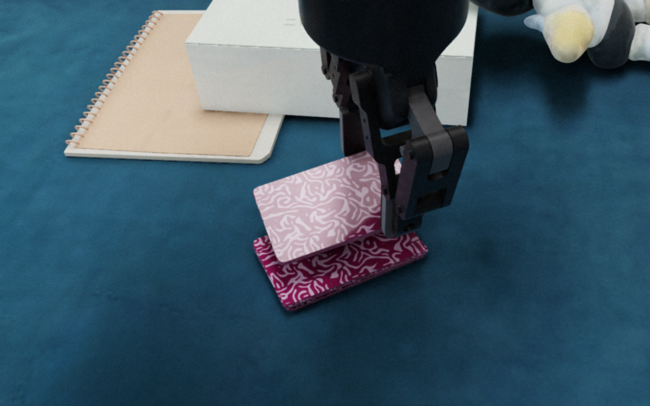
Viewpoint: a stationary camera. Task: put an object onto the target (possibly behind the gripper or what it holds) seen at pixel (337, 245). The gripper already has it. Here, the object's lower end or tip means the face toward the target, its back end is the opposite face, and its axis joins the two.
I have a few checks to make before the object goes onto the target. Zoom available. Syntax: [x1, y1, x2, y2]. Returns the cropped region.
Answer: [240, 136, 510, 406]
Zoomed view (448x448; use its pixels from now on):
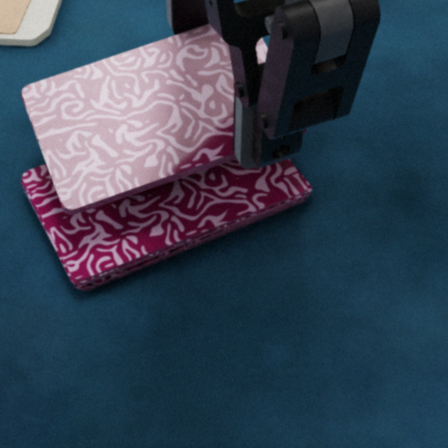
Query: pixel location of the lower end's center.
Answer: (162, 112)
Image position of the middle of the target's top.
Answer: (161, 181)
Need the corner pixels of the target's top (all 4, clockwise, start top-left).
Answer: (17, 173), (238, 92), (313, 190), (73, 284)
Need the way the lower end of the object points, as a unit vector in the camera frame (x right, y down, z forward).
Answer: [0.11, 0.61, 0.79]
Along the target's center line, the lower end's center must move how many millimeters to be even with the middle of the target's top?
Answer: 18.6 mm
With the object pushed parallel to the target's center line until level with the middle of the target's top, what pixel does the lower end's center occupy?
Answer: (167, 151)
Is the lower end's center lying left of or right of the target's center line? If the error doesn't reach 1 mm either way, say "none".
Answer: right
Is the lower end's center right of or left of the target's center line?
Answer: right
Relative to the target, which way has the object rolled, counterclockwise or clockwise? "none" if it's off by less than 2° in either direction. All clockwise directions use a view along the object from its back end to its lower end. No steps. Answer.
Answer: clockwise
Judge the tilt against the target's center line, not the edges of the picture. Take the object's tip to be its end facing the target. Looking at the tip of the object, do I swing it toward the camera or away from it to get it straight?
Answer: Toward
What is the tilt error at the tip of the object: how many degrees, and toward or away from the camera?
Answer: 10° away from the camera
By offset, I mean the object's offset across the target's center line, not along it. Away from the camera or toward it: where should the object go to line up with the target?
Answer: Toward it
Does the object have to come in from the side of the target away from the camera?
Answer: Yes
